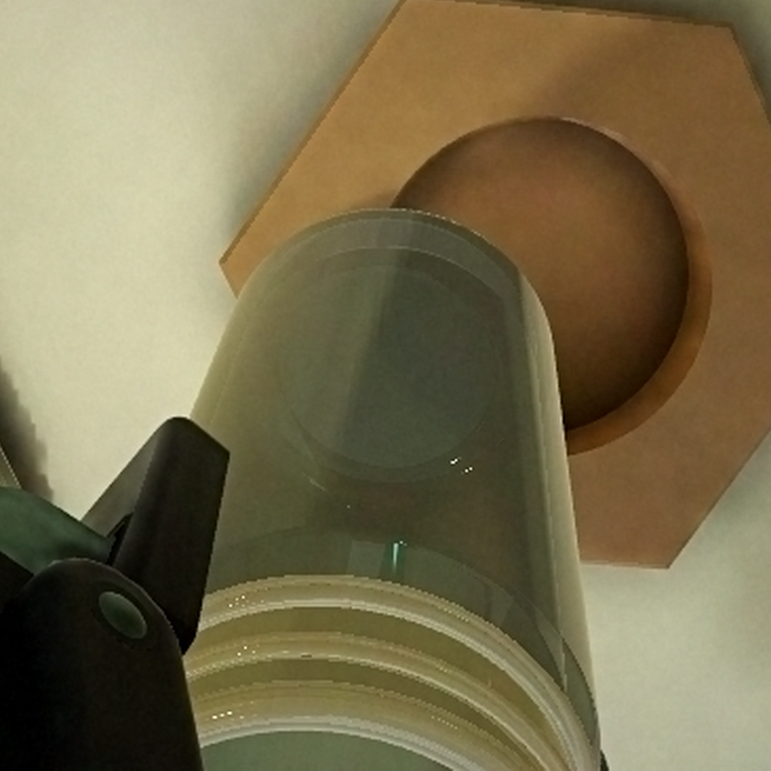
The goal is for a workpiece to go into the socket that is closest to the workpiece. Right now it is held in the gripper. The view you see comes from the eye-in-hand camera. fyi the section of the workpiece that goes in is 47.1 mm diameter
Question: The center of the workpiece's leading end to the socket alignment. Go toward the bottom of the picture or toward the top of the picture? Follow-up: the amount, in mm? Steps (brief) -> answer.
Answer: Leading end at (390, 356), socket at (541, 290)
Gap along the axis ≈ 8.5 mm
Pushed straight in, it lands at (388, 347)
Its miss has a component of 56.2 px toward the bottom of the picture
Scale that way ≈ 6.57 px/mm
Offset = 56.2 / 6.57 = 8.6 mm
So: 8.6 mm up
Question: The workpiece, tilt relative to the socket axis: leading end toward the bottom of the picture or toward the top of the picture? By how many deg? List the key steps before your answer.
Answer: Leading end at (390, 356)
50 mm back along its center line: (367, 539)
If it were straight, that would be at (404, 432)
The difference has a component of 111.0 px toward the bottom of the picture
At about 8.71 px/mm, that's 111.0 / 8.71 = 12.7 mm
Its back end leans asin(12.7 / 50) = 15° that way, so its leading end points toward the top of the picture
So: 15 deg up
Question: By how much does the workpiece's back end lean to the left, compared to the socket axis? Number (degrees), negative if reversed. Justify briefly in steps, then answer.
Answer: Leading end at (390, 356)
50 mm back along its center line: (367, 539)
If it were straight, that would be at (404, 432)
The difference has a component of 36.7 px to the left
At about 8.94 px/mm, that's 36.7 / 8.94 = 4.1 mm
Its back end leans asin(4.1 / 50) = 5° that way, so its leading end points to the right
So: 5
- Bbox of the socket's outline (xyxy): [370, 117, 711, 457]
